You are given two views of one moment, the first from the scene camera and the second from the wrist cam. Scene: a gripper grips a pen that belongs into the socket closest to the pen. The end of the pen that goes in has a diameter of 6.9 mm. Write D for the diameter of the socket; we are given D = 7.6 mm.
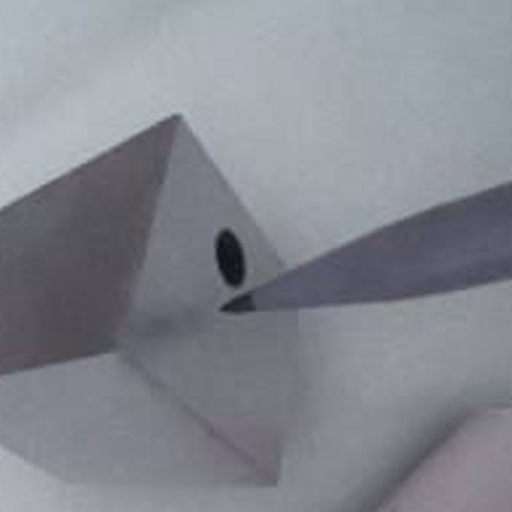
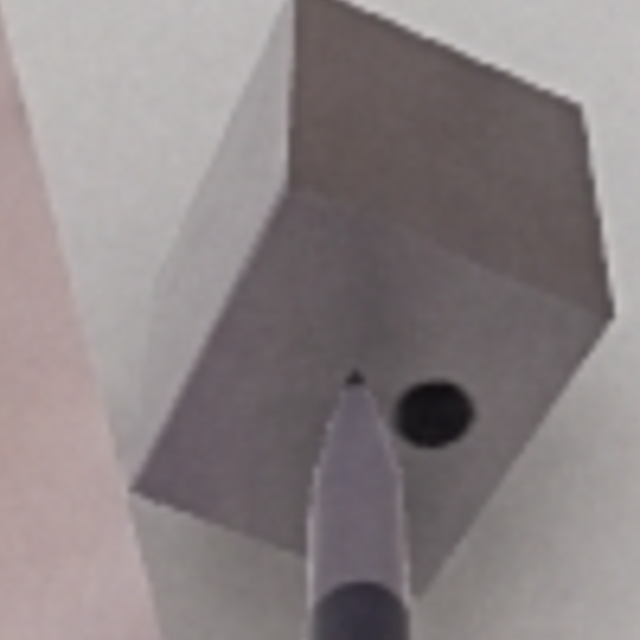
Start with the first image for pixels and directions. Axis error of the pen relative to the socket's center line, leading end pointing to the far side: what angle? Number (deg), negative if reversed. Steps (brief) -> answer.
If it were straight, the pen would be seen about 63° from end-on
It's seen about 58° from end-on
Its back end leans 63 - 58 = 5° to the near side, so its leading end points to the far side
Answer: 5
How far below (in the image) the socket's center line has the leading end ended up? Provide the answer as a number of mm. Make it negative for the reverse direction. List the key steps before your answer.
Leading end at (221, 309), socket at (231, 258)
Gap along the axis ≈ 1.2 mm
Pushed straight in, it lands at (213, 311)
Its miss has a component of 46.0 px toward the bottom of the picture
Scale that way ≈ 7.81 px/mm
Offset = 46.0 / 7.81 = 5.9 mm
Answer: 5.9
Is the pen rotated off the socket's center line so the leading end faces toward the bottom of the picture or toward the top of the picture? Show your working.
Leading end at (221, 309)
20 mm back along its center line: (401, 261)
If it were straight, that would be at (407, 265)
The difference has a component of 5.7 px toward the top of the picture
At about 10.33 px/mm, that's 5.7 / 10.33 = 0.6 mm
Its back end leans asin(0.6 / 20) = 2° that way, so its leading end points toward the bottom of the picture
Answer: Down
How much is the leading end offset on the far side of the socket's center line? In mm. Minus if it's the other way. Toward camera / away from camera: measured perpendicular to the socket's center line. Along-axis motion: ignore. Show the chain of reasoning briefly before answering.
The first image: leading end at (221, 309), socket at (231, 258)
The second image: leading end at (355, 373), socket at (433, 414)
Let g be the gap along the axis, d the offset away from the first image's camera, and s the offset downward in the first image
s ≈ 5.9 mm
In the first image it looks -2.4 mm out along the axis: 0.9 g + 0.43 d - 0.02 s = -2.4
In the second image it looks -4.6 mm out along the axis: 0.57 g + 0.8 d + 0.16 s = -4.6
Solving: g = 1.2 mm, d = -7.8 mm
Answer: -7.8
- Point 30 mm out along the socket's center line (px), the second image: (442, 613)
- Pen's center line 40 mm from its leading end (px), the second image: (357, 614)
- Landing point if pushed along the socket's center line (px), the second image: (355, 366)
